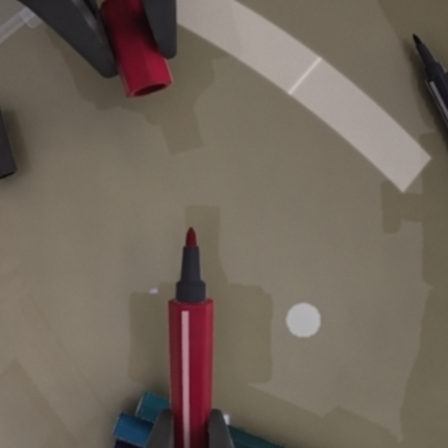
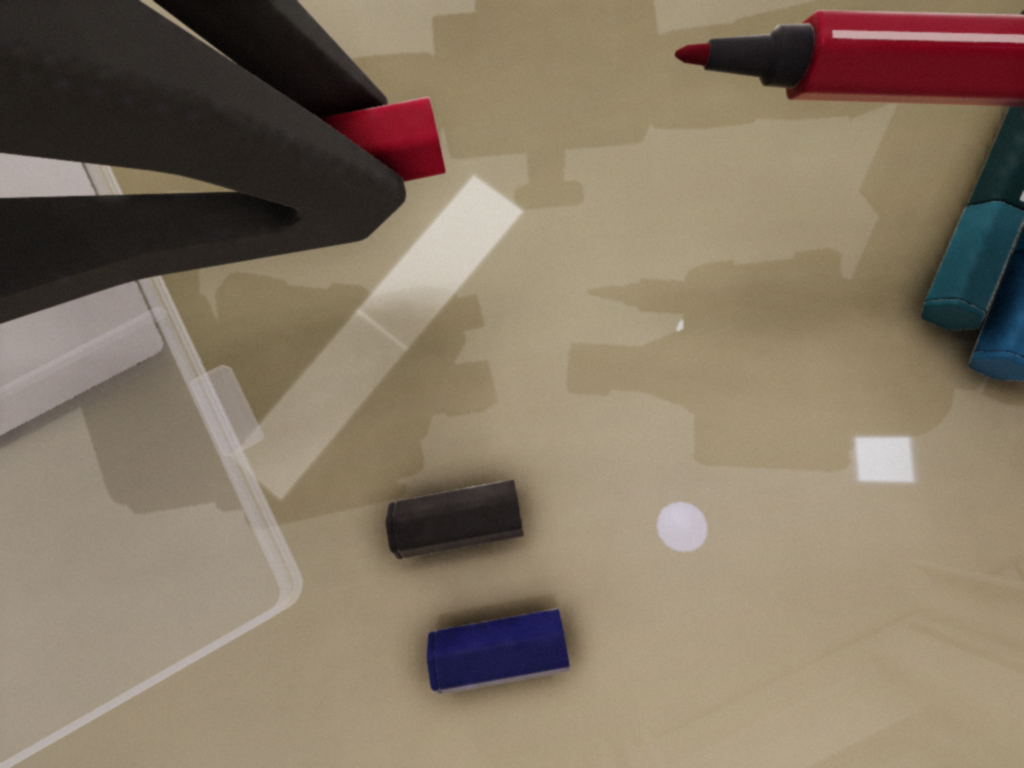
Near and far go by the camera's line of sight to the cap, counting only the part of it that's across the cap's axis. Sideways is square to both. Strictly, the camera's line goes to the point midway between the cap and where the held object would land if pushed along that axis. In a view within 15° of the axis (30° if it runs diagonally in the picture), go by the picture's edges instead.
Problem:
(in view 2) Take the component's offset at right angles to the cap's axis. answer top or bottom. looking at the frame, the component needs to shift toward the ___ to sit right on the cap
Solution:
bottom
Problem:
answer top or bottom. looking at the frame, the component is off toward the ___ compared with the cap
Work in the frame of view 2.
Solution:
top
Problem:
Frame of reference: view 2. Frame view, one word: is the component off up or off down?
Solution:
up
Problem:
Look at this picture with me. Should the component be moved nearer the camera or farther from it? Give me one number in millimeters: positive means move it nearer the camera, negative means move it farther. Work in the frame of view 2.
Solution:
-5 mm
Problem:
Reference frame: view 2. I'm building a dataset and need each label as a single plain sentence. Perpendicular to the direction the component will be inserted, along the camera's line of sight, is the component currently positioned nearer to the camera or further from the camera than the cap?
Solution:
It is positioned nearer to the camera.
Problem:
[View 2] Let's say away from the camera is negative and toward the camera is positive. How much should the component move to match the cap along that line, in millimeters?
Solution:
-5 mm
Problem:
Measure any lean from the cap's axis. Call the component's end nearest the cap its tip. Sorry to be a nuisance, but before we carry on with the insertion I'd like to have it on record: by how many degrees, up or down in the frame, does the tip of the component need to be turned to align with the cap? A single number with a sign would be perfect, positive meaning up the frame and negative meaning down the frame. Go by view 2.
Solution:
-11.4°
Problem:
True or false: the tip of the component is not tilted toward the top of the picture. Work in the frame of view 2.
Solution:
False
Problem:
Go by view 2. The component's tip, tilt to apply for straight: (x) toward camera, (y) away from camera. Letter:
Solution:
x
